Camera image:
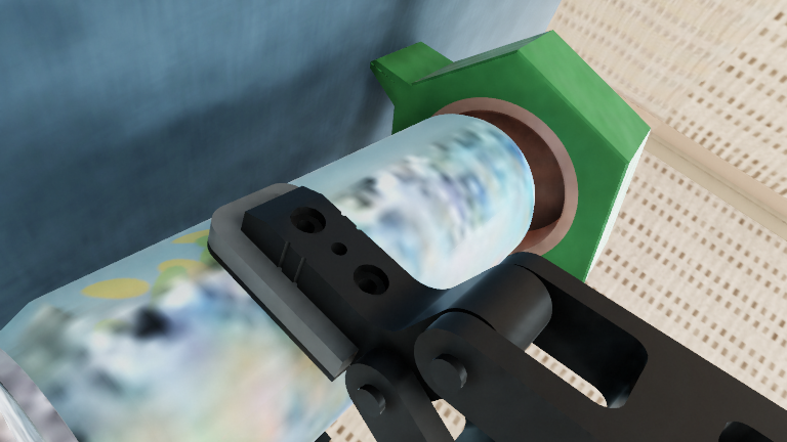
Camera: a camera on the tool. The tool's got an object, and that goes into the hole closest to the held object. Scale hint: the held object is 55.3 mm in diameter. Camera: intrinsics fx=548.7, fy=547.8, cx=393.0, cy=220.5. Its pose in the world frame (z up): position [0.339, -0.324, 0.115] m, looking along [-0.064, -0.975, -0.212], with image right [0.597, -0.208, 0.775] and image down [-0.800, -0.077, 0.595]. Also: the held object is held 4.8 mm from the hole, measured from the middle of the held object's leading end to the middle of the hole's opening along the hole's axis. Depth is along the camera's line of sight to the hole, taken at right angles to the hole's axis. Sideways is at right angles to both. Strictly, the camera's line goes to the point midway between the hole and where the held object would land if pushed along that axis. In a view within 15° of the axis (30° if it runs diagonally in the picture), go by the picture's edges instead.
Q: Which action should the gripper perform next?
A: Tilt the object's back end 5 degrees down in the image, pivoting on its leading end. Shift the object 4.8 mm down in the image and 2.5 mm towards the camera. Then guide it straight in.

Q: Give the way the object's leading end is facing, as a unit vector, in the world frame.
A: [0.62, -0.78, 0.08]

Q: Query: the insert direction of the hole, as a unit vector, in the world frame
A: [0.62, -0.78, 0.00]

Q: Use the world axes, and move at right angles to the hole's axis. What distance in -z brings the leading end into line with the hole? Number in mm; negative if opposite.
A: -5.2
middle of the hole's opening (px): (487, 185)
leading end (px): (469, 184)
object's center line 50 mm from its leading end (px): (385, 241)
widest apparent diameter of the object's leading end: 142 px
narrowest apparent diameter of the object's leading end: 116 px
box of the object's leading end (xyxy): [410, 114, 536, 248]
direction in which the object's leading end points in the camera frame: [0.59, -0.38, 0.71]
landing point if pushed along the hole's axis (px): (474, 179)
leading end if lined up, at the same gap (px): (482, 190)
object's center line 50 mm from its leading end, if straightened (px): (395, 250)
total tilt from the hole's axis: 5 degrees
